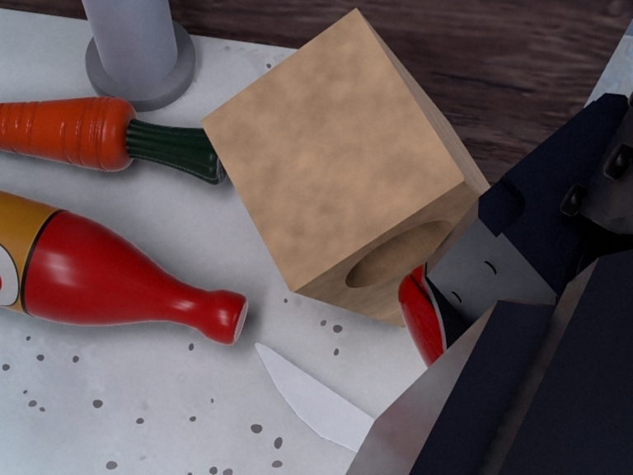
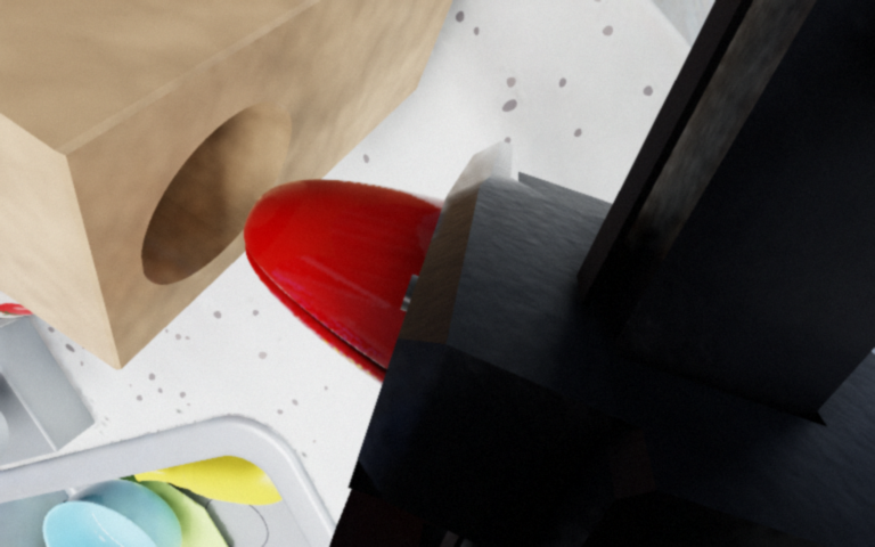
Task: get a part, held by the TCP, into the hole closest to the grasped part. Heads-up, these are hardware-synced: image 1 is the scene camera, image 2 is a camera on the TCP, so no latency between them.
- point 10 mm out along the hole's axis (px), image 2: [282, 235]
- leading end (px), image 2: [256, 216]
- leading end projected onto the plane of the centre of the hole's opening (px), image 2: [224, 194]
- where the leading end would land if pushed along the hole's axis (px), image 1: [400, 254]
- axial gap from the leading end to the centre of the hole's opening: 5.5 mm
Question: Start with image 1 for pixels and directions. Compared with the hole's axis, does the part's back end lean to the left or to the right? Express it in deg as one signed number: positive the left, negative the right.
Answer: -11
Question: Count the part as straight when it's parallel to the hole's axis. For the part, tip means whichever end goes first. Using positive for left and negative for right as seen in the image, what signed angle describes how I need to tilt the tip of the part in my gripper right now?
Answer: -11°
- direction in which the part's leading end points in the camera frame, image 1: [-0.62, -0.73, 0.30]
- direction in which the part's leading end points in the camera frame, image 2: [-0.90, -0.42, 0.10]
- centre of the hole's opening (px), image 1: [398, 255]
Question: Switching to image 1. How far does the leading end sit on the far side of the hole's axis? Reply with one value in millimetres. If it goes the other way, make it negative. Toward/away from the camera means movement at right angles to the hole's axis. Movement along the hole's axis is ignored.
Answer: -0.1
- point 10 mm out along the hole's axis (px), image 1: [418, 288]
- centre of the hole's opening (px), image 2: [224, 196]
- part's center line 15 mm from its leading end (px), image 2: [350, 260]
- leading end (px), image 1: [410, 272]
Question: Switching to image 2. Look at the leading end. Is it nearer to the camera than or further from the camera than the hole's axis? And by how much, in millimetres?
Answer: 0.4 mm nearer
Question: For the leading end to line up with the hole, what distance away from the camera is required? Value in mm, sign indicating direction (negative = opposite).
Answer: 0.4
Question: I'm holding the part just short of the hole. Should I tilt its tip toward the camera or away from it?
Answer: Toward the camera.
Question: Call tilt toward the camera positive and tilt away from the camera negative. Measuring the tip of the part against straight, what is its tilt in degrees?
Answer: -6°
